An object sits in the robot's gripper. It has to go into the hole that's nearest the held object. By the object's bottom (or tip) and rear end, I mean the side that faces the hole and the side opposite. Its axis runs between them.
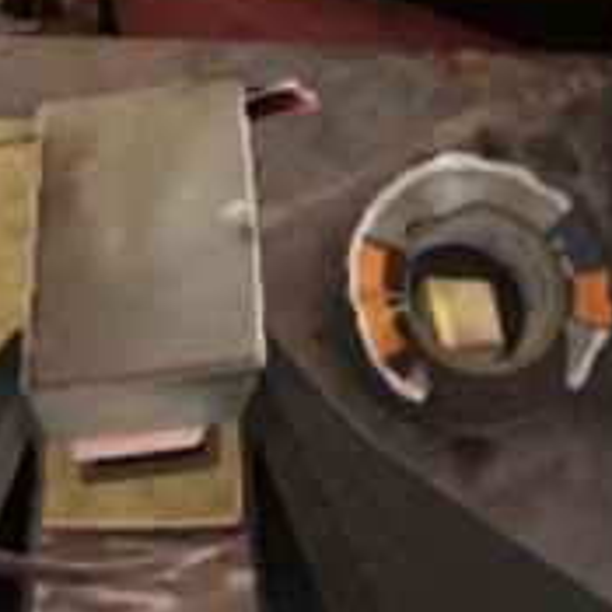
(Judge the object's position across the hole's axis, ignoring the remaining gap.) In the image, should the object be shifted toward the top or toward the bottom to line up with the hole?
Toward the top
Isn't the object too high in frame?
No
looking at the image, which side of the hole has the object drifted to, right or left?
left
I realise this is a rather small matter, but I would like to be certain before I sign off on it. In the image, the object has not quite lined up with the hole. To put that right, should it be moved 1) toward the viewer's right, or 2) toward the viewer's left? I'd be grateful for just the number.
1
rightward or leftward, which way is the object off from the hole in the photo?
leftward
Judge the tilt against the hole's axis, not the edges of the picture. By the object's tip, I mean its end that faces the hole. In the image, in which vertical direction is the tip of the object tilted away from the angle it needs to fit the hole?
Down
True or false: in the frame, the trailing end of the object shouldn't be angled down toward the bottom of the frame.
False
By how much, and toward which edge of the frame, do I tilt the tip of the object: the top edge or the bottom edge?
2° toward the top edge
